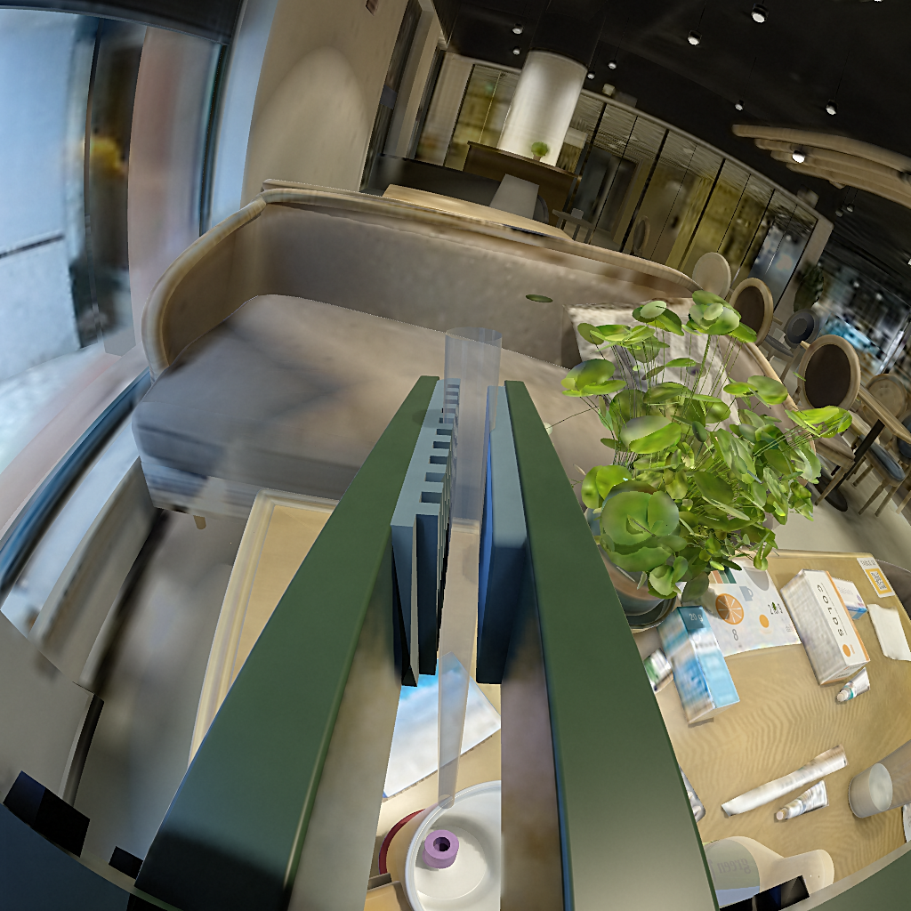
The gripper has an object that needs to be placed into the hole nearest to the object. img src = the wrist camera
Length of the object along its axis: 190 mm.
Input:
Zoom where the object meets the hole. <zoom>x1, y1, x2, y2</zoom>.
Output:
<zoom>380, 770, 510, 900</zoom>
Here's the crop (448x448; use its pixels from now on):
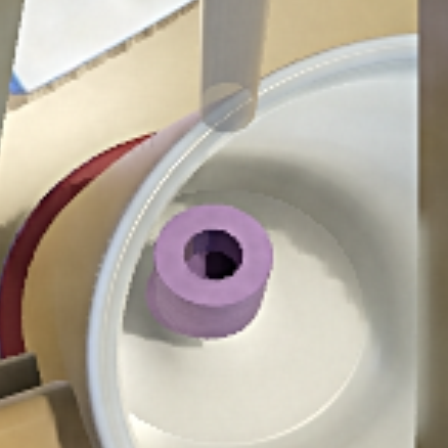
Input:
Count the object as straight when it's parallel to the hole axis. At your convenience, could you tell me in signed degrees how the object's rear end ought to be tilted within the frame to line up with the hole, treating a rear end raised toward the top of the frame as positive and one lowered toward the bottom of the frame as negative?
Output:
+3°
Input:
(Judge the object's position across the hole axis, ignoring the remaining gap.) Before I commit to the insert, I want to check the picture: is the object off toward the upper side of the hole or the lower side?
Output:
It's off toward the upper side in the picture.
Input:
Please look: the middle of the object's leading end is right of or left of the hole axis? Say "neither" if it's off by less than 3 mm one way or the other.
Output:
neither
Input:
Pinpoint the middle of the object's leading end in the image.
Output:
(227, 107)
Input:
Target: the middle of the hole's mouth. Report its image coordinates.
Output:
(213, 254)
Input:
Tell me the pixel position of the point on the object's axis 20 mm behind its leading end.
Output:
(230, 66)
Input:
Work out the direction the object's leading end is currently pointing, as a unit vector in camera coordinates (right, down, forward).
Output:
[-0.03, 0.86, 0.51]
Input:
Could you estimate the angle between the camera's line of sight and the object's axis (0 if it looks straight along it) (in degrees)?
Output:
15
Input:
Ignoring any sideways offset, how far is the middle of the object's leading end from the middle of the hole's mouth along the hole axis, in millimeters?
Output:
Can't tell exactly from nearly end-on: roughly 65 to 94 mm. A side view would settle it.
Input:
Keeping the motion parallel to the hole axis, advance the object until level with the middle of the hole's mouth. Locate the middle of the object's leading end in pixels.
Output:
(214, 235)
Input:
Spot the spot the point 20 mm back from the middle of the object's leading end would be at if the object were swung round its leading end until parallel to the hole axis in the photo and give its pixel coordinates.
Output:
(232, 58)
